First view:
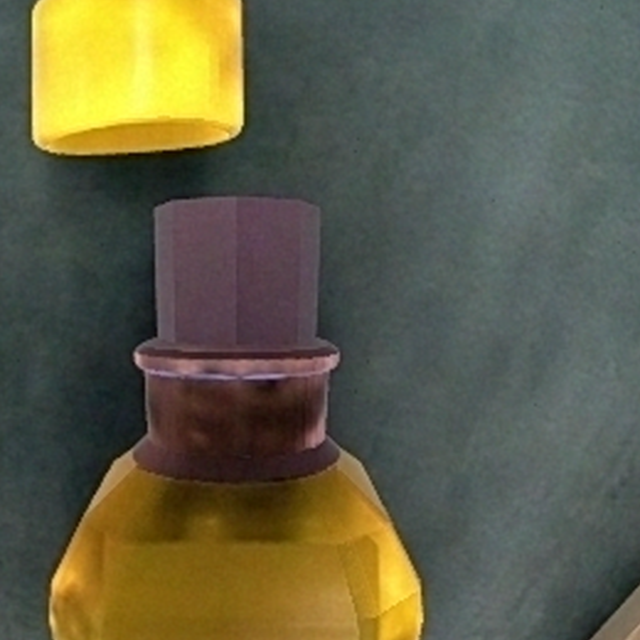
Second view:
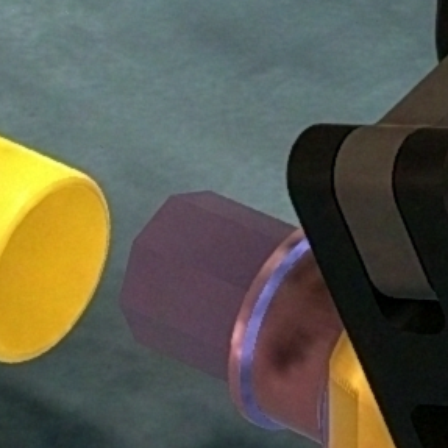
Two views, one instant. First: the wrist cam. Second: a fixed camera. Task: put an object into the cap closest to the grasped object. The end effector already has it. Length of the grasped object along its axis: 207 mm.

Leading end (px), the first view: [237, 203]
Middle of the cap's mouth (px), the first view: [137, 139]
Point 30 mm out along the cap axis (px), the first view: [144, 321]
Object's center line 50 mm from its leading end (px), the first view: [236, 496]
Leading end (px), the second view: [171, 265]
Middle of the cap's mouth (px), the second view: [48, 270]
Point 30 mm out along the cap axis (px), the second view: [210, 347]
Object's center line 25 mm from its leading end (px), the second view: [307, 326]
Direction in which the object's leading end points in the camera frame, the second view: [-0.80, -0.35, 0.49]
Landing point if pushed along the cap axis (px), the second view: [111, 237]
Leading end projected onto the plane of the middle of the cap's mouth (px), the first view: [237, 136]

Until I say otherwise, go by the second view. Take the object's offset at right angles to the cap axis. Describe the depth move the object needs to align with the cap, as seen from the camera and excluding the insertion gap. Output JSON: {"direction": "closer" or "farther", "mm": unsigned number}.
{"direction": "closer", "mm": 11.6}

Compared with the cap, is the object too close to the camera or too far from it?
Too far

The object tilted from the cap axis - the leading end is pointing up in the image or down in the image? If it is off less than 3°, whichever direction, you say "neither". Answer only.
neither

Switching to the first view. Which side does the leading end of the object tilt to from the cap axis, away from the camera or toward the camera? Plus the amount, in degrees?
Away, 1°
